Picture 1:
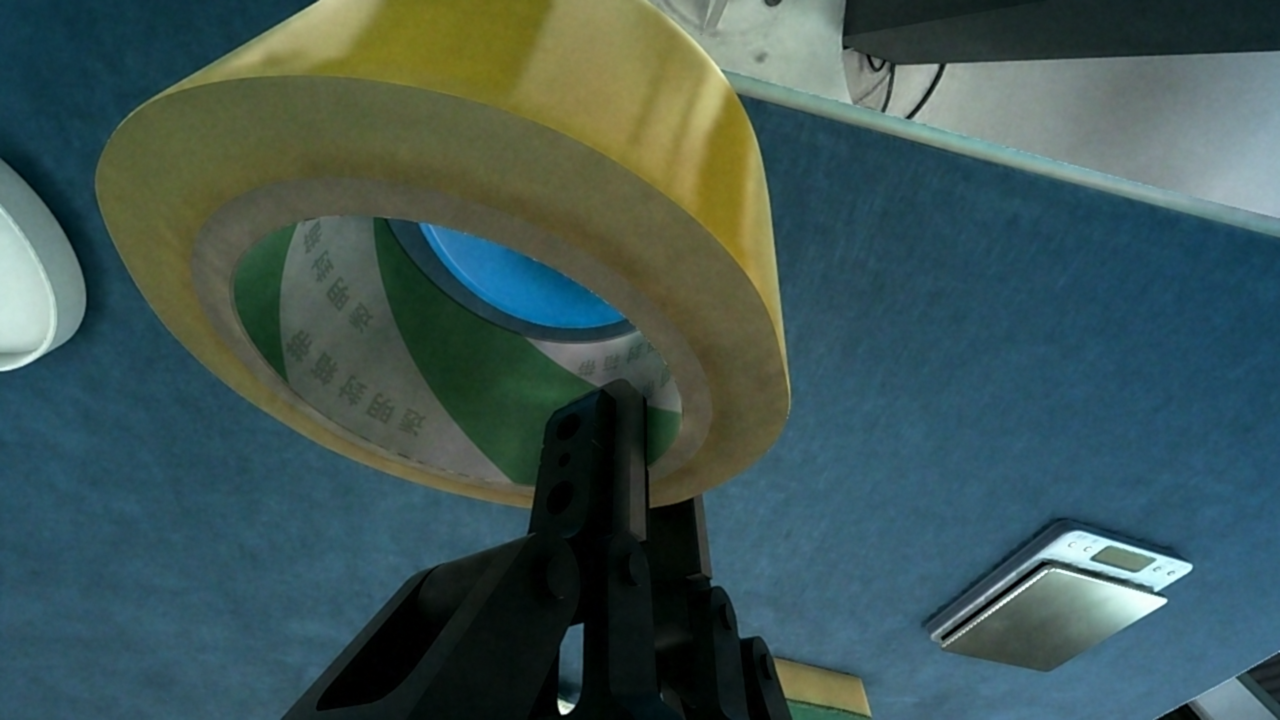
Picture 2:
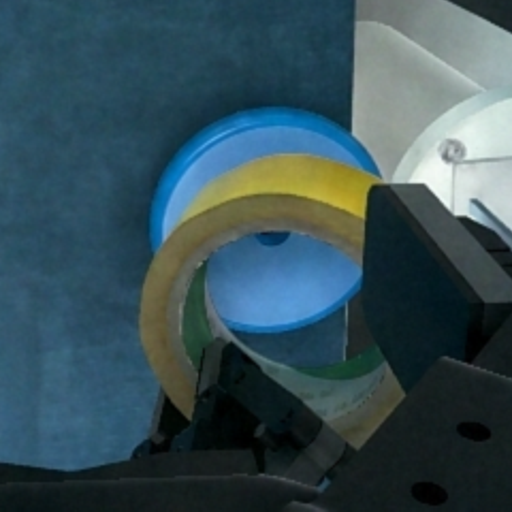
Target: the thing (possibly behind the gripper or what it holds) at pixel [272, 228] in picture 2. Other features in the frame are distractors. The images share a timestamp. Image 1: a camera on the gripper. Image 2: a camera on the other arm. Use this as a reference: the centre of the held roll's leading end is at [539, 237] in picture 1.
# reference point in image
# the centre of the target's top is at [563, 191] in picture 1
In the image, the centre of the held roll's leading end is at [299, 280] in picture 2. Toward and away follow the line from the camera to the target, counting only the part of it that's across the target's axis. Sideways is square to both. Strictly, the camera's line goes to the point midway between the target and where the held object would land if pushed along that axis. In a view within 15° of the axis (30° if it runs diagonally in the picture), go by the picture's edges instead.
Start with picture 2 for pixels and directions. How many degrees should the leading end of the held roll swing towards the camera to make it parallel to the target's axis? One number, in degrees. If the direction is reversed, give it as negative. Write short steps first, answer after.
Leading end at [299, 280]
30 mm back along its center line: [288, 312]
If it were straight, that would be at [319, 317]
The difference has a component of 15.9 px nearer to the camera
At about 2.43 px/mm, that's 15.9 / 2.43 = 6.5 mm
Its back end leans asin(6.5 / 30) = 13° that way, so its leading end points further from the camera
Final answer: 13

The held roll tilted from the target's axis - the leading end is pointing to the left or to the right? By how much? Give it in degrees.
right, 18 degrees

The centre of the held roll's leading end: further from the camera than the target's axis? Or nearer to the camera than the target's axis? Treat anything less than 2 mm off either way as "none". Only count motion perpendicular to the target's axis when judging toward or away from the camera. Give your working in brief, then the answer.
Picture 2: leading end at [299, 280], target at [272, 228]
Picture 1: leading end at [539, 237], target at [563, 191]
Let g be the gap along the axis, d the offset away from picture 2's camera, and s the offset to the right in picture 2
s ≈ -0.4 mm
In picture 2 it looks 22.8 mm out along the axis: 0.45 g + 0.89 d = 22.8
In picture 1 it looks 12.1 mm out along the axis: 0.24 g - 0.71 d - 0.66 s = 12.1
Solving: g = 50.1 mm, d = 0.3 mm
Final answer: none

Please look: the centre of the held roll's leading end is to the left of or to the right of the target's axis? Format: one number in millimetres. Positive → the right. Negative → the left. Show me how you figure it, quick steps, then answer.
Leading end at [299, 280], target at [272, 228]
Gap along the axis ≈ 50.6 mm
Pushed straight on, it lands at [271, 229]
Its miss has a component of 0.8 px to the left
Scale that way ≈ 2.28 px/mm
Offset = 0.8 / 2.28 = 0.4 mm
Final answer: -0.4
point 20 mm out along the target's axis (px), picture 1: [555, 205]
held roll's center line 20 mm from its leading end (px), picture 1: [515, 296]
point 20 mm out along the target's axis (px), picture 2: [282, 247]
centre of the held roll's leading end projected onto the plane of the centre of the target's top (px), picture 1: [564, 192]

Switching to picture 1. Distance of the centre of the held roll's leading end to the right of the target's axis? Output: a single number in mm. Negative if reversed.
0.3
